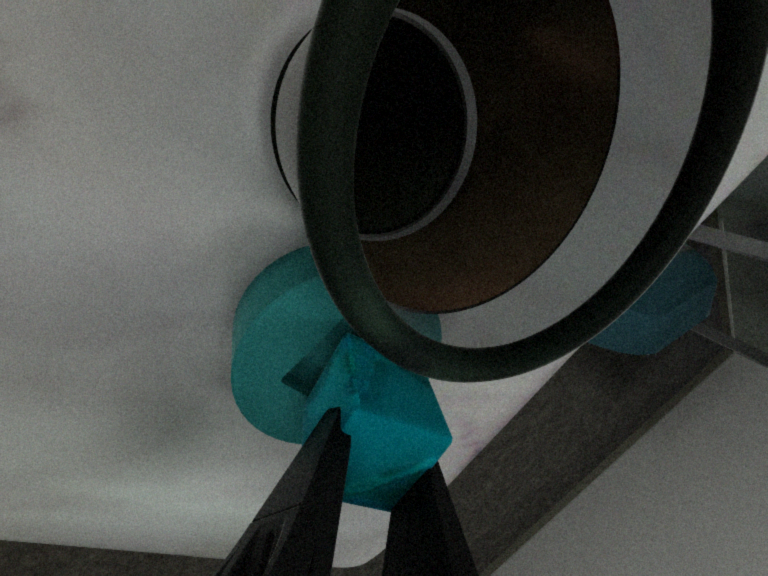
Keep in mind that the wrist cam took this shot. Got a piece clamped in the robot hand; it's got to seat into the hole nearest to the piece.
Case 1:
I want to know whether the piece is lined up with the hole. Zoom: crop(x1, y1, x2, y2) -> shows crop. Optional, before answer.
crop(190, 230, 480, 520)
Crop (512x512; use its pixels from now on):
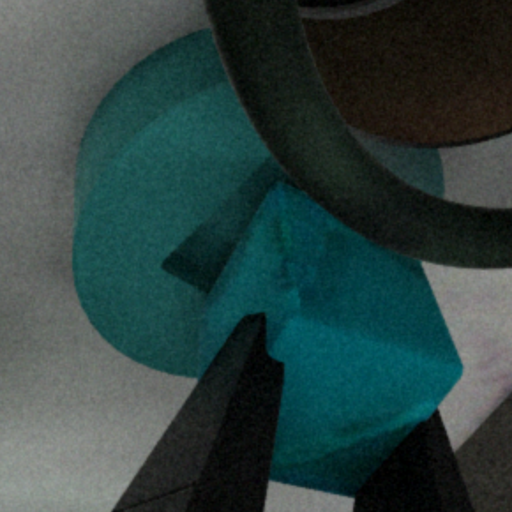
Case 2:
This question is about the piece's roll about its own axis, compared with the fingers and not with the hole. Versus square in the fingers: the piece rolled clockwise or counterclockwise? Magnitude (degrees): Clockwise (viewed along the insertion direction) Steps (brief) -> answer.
Across its leading end, its midline runs from x=232, y=244 to x=370, y=296
Square in the fingers, that would run from x=237, y=237 to x=365, y=302
So it's rolled about 6° counterclockwise
Answer: Counterclockwise, 6°
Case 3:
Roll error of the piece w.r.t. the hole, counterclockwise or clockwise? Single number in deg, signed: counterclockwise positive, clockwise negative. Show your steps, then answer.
Across its leading end, its midline runs from x=232, y=244 to x=370, y=296
Matched to the hole, that would run from x=248, y=225 to x=354, y=312
So it's rolled about 18° counterclockwise
Answer: 18
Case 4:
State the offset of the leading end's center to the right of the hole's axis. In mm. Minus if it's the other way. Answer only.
2.8
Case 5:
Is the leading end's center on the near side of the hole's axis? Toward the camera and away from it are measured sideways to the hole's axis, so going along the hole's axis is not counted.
No
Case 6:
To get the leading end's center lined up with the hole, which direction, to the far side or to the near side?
Near side
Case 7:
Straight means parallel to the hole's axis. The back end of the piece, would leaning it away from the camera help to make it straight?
Yes
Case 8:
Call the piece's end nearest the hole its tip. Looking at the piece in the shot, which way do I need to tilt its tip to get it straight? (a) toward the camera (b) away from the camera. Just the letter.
a
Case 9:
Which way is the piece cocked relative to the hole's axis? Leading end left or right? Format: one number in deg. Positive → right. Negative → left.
8
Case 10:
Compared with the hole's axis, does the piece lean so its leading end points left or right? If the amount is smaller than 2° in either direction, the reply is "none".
Right
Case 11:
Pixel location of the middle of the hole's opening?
x=279, y=243
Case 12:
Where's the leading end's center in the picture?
x=304, y=271
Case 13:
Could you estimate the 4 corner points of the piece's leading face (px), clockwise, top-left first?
x=275, y=177, x=413, y=237, x=330, y=351, x=192, y=307
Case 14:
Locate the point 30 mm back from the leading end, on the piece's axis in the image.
x=326, y=371
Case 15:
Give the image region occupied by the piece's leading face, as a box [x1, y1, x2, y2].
[192, 177, 413, 351]
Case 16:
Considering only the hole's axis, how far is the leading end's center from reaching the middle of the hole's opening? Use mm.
9.0 mm
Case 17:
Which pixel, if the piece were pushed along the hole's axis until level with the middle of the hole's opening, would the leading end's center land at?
x=293, y=247
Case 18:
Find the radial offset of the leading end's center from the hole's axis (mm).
4.5 mm
